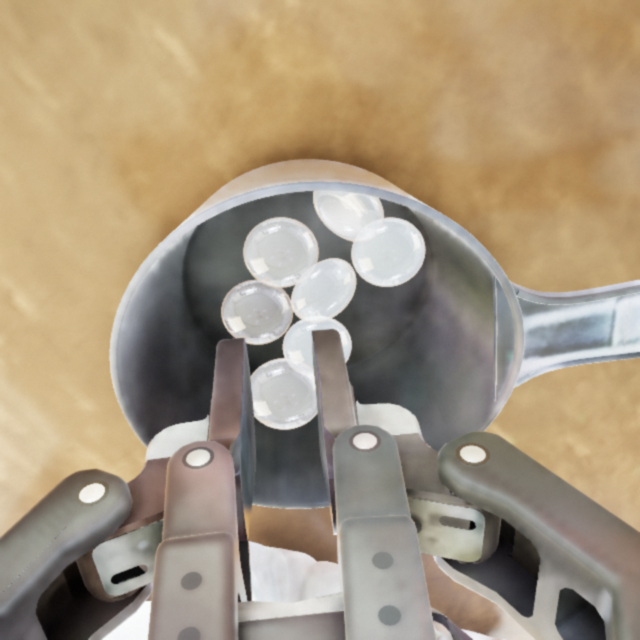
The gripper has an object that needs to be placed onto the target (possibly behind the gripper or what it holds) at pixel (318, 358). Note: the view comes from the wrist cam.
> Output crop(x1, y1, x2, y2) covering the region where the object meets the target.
crop(200, 290, 420, 510)
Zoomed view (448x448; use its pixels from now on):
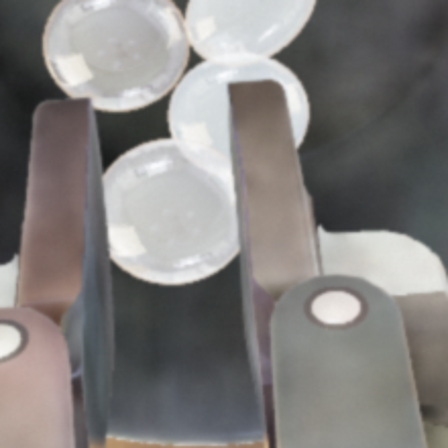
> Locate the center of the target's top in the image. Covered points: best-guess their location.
[241, 139]
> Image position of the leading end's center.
[172, 197]
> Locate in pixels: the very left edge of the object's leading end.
[99, 204]
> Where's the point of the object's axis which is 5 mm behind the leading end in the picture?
[173, 219]
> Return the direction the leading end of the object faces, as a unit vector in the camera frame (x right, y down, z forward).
[-0.07, -0.43, 0.90]
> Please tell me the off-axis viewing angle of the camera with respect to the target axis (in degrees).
36
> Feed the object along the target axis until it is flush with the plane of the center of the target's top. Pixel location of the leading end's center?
[168, 121]
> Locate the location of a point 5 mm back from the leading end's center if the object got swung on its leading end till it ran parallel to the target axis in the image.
[173, 223]
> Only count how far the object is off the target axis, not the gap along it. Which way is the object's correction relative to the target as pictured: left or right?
Right
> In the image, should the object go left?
No
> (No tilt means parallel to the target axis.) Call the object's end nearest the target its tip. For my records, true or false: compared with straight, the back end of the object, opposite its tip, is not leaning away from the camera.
True
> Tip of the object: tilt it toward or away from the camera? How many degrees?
Toward, 7°
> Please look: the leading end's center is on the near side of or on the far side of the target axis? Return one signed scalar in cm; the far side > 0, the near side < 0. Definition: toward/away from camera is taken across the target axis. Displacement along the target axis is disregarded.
-0.39
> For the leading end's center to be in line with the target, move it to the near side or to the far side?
far side
